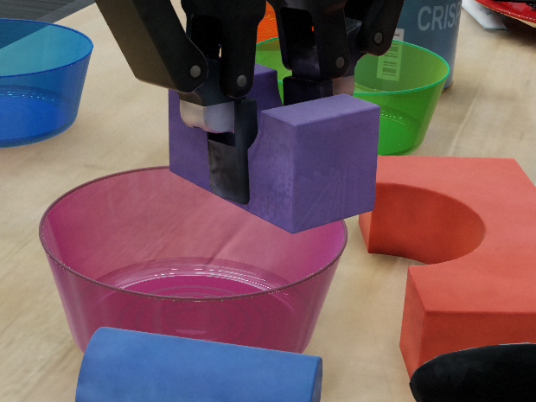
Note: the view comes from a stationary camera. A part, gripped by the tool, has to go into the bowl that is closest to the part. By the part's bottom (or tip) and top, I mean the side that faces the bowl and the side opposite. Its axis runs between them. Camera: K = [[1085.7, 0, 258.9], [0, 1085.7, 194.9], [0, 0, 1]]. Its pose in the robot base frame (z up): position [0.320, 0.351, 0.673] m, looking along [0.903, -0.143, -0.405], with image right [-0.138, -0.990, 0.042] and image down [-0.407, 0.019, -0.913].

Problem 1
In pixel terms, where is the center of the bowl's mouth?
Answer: (194, 223)
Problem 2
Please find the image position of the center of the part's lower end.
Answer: (267, 190)
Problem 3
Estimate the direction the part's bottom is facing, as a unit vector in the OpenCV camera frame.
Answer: [-0.02, 0.93, 0.37]
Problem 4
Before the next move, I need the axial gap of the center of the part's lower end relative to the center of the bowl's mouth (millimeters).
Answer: 23.5 mm
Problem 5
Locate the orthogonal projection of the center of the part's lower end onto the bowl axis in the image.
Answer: (195, 167)
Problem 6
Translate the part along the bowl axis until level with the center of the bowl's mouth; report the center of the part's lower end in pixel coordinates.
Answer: (264, 248)
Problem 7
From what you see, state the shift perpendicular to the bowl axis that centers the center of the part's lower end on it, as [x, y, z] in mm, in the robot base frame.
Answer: [22.7, 24.2, 0.0]
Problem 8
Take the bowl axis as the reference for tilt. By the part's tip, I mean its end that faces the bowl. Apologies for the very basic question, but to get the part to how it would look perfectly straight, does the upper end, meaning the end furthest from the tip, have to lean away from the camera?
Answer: No
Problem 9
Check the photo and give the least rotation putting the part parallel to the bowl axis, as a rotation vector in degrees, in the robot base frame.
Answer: [1, -3, 0]
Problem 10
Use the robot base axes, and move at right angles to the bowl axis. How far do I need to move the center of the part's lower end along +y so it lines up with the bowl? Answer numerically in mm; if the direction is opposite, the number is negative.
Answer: 24.2
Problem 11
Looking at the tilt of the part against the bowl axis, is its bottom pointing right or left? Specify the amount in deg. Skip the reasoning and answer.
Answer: right, 1°
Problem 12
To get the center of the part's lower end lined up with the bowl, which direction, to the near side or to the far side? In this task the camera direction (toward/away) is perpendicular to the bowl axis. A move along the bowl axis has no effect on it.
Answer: far side
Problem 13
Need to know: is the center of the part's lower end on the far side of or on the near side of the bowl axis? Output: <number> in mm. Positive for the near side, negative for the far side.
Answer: 19.4
